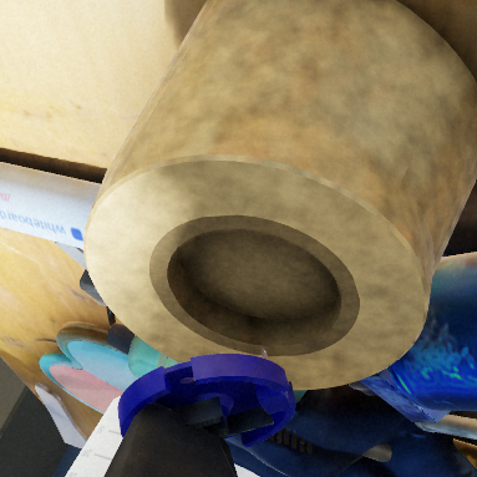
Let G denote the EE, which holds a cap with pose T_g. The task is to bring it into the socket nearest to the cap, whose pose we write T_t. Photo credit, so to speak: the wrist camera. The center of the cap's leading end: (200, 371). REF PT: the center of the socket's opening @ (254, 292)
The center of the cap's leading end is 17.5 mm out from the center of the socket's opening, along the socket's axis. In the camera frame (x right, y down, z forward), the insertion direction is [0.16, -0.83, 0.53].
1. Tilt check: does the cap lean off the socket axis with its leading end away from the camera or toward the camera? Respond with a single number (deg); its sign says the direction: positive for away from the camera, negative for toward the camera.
-1
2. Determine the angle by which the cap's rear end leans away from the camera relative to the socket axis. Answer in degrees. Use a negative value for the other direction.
+1
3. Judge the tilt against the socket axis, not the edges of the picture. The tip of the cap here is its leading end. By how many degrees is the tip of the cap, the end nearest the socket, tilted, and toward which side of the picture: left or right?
22° to the left
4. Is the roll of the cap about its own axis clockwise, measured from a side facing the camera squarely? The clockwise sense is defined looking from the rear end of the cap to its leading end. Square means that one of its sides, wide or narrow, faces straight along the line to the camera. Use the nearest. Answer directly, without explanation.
no
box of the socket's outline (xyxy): [167, 229, 341, 346]
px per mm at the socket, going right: 6.0
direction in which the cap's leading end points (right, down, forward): [-0.21, -0.88, 0.43]
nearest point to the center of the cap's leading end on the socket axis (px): (232, 376)
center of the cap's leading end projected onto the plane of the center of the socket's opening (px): (224, 287)
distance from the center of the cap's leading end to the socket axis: 5.1 mm
